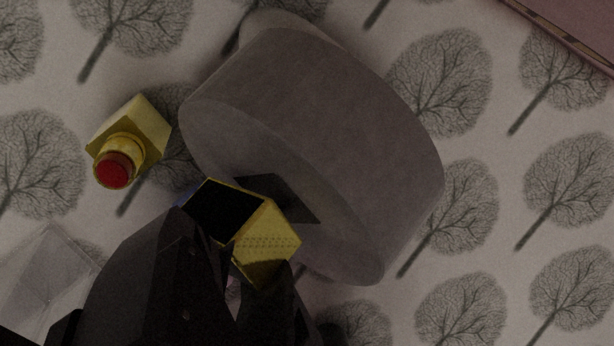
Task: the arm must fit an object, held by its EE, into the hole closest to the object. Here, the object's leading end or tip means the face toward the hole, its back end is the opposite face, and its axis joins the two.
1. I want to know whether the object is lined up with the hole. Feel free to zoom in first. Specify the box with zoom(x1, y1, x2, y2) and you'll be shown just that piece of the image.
zoom(150, 100, 350, 300)
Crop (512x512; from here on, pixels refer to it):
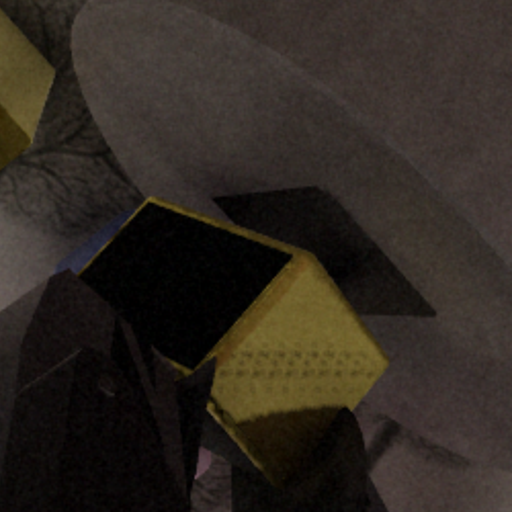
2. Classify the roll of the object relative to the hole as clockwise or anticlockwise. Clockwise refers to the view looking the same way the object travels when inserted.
clockwise
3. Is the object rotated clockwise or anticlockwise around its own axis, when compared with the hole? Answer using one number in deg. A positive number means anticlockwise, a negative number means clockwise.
-19.1
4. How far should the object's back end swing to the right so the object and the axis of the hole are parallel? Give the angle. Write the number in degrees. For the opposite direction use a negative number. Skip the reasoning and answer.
-0.8
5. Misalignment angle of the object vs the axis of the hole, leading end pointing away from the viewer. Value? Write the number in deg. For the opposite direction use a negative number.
-1.4
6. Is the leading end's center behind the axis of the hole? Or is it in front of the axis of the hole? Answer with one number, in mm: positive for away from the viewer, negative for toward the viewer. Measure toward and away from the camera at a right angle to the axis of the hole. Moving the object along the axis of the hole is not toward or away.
-2.6
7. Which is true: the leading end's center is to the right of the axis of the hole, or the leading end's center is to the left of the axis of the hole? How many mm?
left, 2.8 mm
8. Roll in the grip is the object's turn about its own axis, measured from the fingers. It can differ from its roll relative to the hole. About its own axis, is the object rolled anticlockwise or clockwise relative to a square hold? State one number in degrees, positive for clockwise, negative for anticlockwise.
9.5
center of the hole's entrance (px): (319, 254)
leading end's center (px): (272, 273)
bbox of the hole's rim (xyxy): [210, 184, 441, 317]
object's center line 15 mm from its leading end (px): (194, 362)
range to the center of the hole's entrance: 21.8 cm
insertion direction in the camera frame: [0.61, -0.69, 0.38]
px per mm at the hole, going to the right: 7.7
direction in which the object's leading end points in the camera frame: [0.61, -0.71, 0.35]
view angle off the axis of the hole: 71.5°
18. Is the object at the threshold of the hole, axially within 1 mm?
no
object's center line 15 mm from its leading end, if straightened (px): (193, 360)
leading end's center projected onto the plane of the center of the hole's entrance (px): (307, 234)
